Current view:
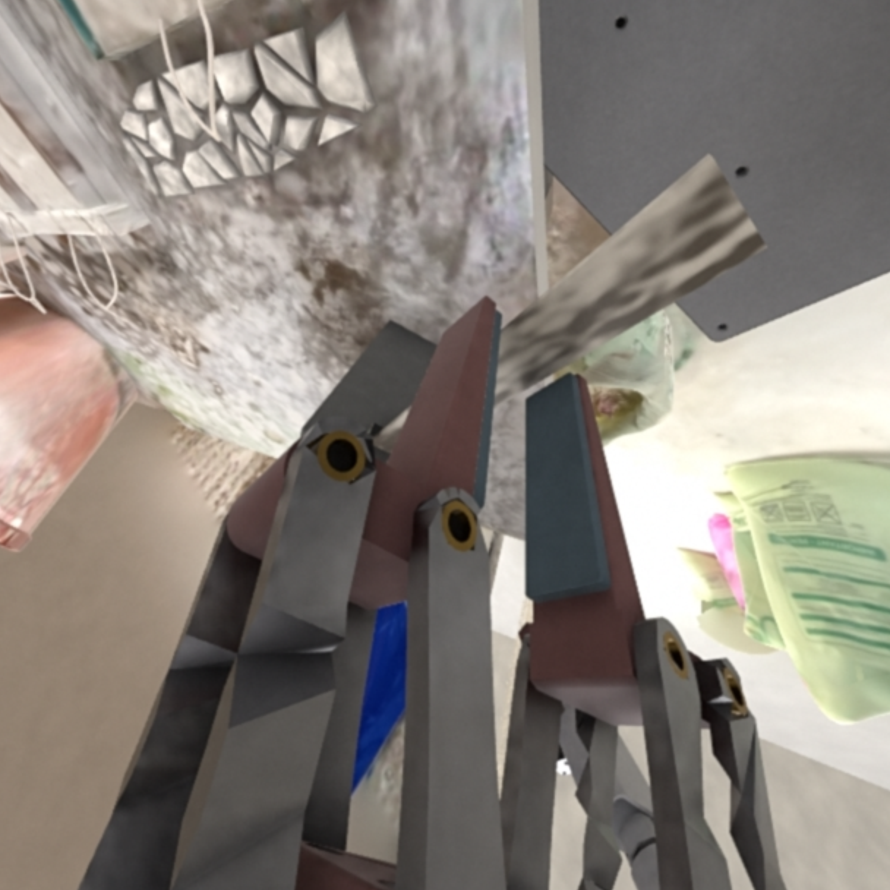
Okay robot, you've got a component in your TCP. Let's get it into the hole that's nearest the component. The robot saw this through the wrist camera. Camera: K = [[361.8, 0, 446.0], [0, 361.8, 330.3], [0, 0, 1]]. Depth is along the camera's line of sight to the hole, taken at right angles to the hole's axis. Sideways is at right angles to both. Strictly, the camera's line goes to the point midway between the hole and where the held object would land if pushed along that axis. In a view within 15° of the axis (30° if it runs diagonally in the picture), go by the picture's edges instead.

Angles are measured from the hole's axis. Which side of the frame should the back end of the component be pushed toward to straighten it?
Left

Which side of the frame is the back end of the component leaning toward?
Right

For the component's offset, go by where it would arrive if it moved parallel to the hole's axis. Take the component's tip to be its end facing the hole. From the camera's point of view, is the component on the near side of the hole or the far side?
The near side.

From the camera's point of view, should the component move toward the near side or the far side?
Toward the far side.

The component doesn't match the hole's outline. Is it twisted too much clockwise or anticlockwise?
anticlockwise

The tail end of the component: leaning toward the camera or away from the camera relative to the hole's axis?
away

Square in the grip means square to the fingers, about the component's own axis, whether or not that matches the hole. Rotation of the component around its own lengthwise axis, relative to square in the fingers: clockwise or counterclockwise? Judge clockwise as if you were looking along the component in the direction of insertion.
counterclockwise
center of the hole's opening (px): (400, 444)
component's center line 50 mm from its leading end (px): (467, 397)
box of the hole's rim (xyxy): [367, 422, 433, 467]
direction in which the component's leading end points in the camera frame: [-0.63, 0.56, 0.53]
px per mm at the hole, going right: 2.3
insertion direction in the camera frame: [-0.32, 0.64, 0.69]
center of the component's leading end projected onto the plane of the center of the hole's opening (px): (387, 454)
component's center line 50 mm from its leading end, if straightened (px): (421, 389)
